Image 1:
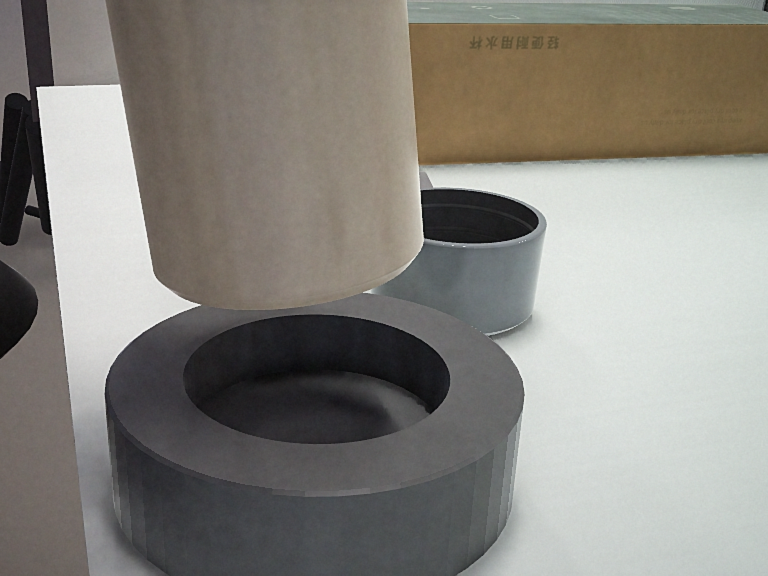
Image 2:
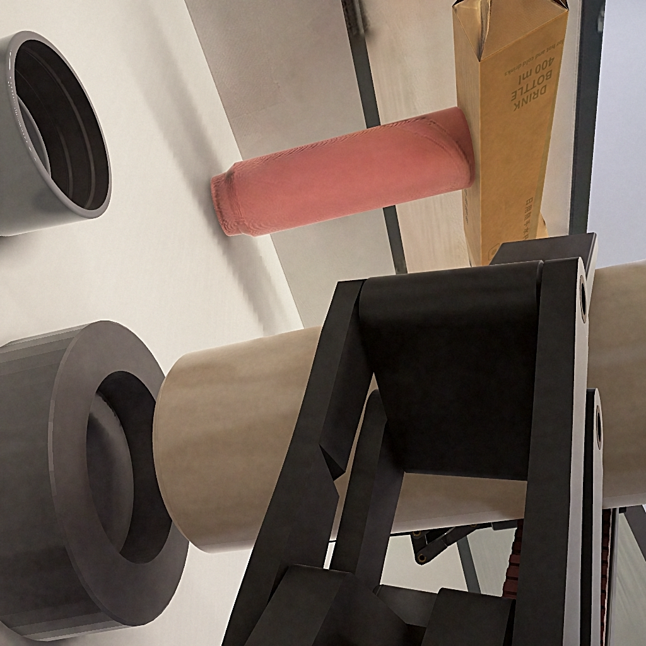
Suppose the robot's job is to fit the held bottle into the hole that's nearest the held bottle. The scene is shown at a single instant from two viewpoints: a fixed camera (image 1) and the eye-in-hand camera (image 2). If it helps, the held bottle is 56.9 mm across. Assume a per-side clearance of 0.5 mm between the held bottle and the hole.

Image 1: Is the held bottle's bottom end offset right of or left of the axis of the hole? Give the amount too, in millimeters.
left, 6 mm

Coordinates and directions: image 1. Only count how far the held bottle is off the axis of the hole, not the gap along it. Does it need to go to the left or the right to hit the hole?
right
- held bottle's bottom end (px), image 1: (291, 262)
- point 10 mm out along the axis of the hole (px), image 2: (167, 457)

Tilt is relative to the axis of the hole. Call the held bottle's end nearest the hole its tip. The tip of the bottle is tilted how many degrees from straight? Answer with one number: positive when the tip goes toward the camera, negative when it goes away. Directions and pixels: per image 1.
+3.1°

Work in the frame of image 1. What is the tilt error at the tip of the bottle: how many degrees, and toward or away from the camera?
3.1° toward the camera
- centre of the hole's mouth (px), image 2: (136, 463)
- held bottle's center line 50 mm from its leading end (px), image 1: (261, 21)

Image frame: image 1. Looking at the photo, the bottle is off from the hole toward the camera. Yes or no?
No

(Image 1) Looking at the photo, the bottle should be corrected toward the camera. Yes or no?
Yes
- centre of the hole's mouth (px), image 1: (317, 371)

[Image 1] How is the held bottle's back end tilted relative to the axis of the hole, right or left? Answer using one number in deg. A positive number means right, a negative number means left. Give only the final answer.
-7.0

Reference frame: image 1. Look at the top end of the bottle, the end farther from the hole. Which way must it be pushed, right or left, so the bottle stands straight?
Right
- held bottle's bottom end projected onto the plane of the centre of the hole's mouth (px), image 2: (124, 465)
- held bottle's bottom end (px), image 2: (201, 450)
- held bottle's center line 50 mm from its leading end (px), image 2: (368, 423)
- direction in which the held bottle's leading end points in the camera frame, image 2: [-0.95, 0.19, 0.24]
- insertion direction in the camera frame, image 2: [-0.97, 0.21, 0.11]
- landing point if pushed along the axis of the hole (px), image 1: (290, 360)
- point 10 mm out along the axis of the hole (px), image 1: (318, 330)

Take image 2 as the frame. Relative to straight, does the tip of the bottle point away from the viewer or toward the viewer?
away

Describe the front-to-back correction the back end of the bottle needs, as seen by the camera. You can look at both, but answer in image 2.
Leaning away from the camera
